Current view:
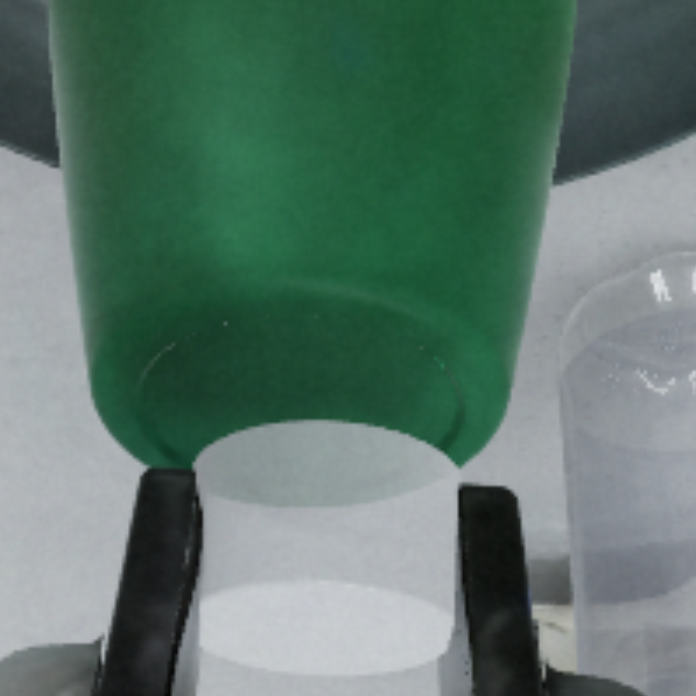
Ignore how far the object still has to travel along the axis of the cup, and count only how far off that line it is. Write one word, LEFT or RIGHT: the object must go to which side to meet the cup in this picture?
LEFT

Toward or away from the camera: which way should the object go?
Away from the camera

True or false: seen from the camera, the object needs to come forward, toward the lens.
False

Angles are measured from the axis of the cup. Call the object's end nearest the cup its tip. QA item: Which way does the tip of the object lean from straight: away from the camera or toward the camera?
The tip leans 5° toward the camera.

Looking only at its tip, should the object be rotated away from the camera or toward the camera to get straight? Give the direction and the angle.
Away from the camera, 5°

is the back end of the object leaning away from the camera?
yes
